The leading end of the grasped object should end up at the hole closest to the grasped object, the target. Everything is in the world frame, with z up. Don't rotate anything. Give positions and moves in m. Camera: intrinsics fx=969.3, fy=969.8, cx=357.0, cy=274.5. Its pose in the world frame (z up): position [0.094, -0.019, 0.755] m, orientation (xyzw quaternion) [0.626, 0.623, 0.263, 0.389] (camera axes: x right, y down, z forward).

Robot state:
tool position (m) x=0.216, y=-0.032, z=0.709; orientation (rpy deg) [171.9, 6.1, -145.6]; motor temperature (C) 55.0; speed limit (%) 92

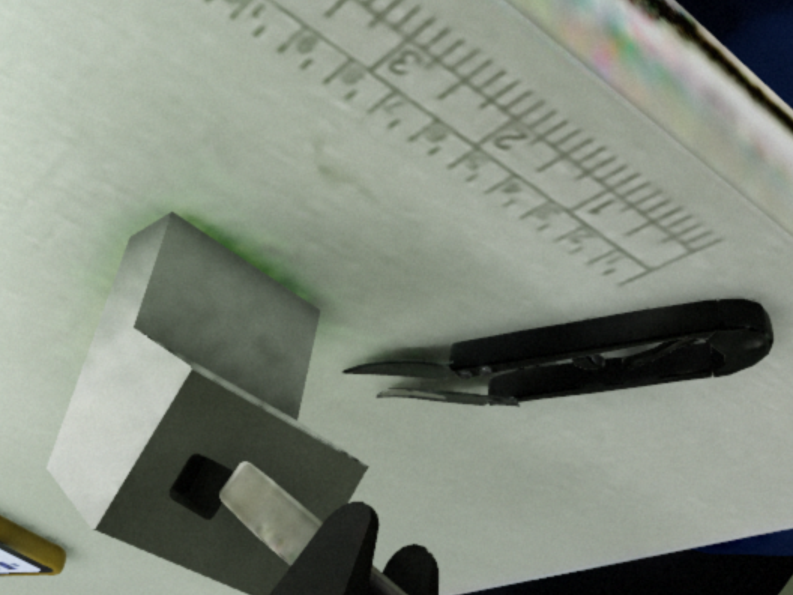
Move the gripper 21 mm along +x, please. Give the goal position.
x=0.237, y=-0.032, z=0.709

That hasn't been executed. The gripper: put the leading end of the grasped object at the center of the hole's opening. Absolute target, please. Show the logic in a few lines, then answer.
Now at x=0.216, y=-0.032, z=0.709
Move by x=0.013, y=-0.009, z=-0.003
x: 0.216 + 0.013 = 0.229
y: -0.032 - 0.009 = -0.041
z: 0.709 - 0.003 = 0.706
Answer: x=0.229, y=-0.041, z=0.706

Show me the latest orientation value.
[171.9, 6.1, -145.6]
